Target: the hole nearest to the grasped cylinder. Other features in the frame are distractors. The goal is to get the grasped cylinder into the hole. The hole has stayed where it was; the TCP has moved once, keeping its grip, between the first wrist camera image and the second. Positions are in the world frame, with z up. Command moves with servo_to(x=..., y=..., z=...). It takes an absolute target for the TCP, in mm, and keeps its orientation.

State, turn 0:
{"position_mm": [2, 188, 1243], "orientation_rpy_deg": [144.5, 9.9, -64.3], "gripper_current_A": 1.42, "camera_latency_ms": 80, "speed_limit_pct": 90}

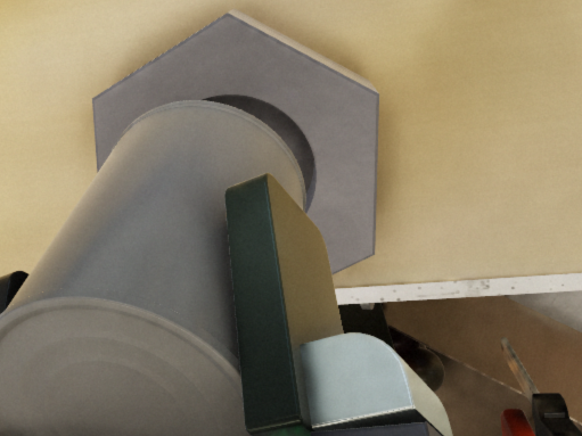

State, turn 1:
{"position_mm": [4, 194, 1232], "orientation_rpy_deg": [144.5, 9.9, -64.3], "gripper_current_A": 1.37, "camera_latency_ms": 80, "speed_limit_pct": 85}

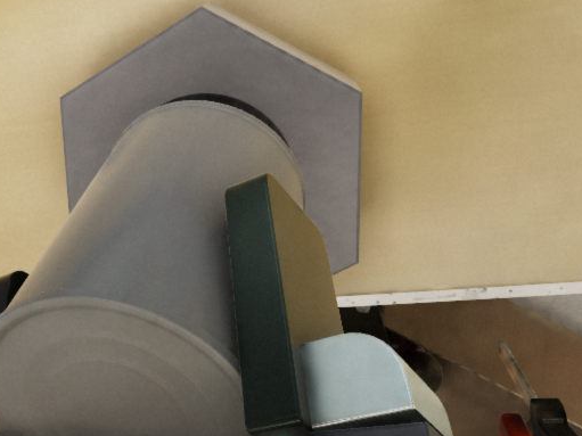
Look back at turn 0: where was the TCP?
[2, 188, 1243]
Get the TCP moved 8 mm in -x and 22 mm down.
servo_to(x=-4, y=194, z=1210)
